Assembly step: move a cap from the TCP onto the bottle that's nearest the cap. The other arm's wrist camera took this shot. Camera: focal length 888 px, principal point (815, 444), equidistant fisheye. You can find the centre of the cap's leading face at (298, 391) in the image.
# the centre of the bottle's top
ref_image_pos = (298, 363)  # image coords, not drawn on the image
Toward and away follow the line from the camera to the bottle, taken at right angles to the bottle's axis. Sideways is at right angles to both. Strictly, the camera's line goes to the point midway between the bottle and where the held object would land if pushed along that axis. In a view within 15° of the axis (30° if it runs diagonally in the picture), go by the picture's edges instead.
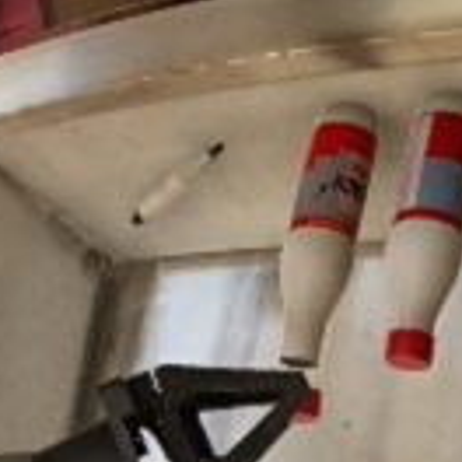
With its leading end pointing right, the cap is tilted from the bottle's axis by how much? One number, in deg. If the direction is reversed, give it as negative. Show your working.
Leading end at (298, 391)
10 mm back along its center line: (297, 410)
If it were straight, that would be at (295, 410)
The difference has a component of 2.0 px right
At about 1.87 px/mm, that's 2.0 / 1.87 = 1.1 mm
Its tail end leans asin(1.1 / 10) = 6° that way, so its leading end points left
Answer: -6

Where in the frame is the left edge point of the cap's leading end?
(275, 390)

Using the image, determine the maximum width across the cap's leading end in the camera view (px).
46

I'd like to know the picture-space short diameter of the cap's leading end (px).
12

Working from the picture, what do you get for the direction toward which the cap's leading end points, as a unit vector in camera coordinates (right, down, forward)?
[-0.09, -0.98, 0.17]

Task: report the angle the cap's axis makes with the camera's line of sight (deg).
76

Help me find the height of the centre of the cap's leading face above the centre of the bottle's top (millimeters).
14.1

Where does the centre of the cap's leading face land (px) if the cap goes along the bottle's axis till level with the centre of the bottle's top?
(302, 365)
